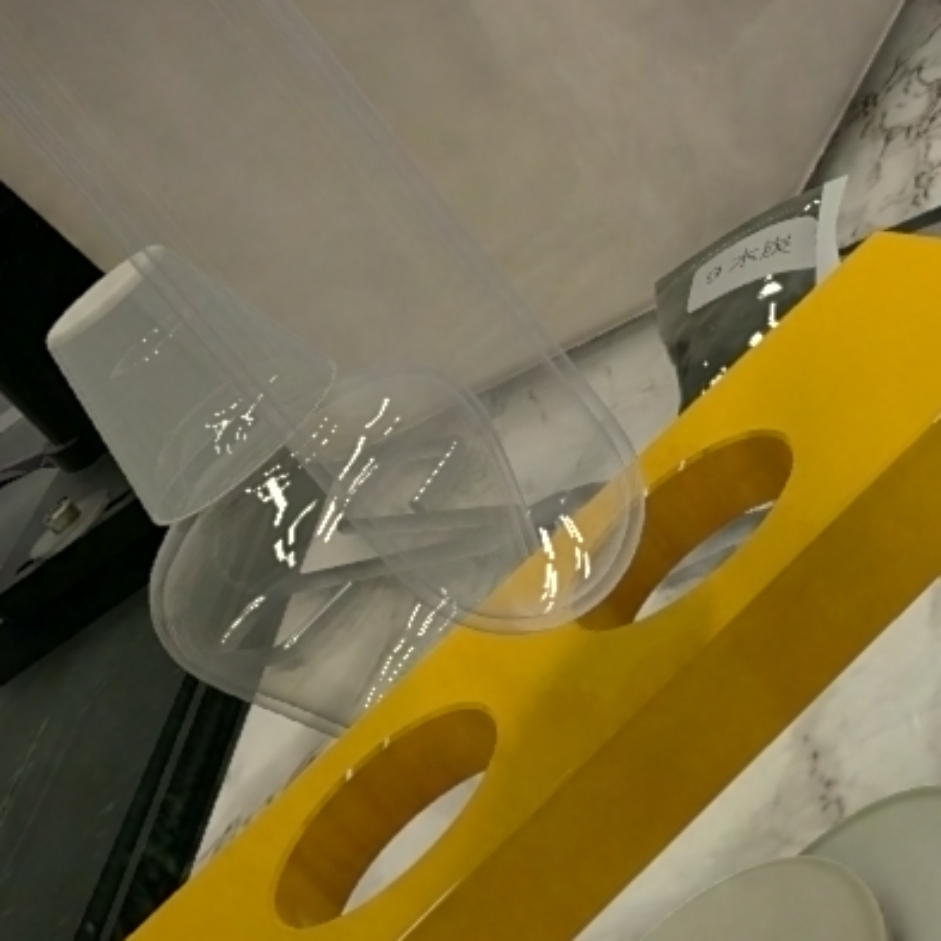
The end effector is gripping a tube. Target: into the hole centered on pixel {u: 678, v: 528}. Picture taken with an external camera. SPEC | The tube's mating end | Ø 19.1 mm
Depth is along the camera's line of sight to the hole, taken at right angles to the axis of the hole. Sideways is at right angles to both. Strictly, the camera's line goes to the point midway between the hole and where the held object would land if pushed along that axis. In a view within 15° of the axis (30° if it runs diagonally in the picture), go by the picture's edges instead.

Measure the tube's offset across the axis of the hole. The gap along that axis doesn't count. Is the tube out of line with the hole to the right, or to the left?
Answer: left

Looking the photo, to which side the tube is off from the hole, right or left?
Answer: Left

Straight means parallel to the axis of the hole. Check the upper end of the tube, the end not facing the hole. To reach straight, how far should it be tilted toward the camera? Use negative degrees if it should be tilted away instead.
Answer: 8°

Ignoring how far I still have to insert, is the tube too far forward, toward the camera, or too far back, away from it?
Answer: It's too far forward.

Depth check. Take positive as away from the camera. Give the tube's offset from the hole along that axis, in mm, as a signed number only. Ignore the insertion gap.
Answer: -10.1

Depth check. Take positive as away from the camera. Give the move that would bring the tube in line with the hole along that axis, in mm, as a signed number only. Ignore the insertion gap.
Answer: +10.1
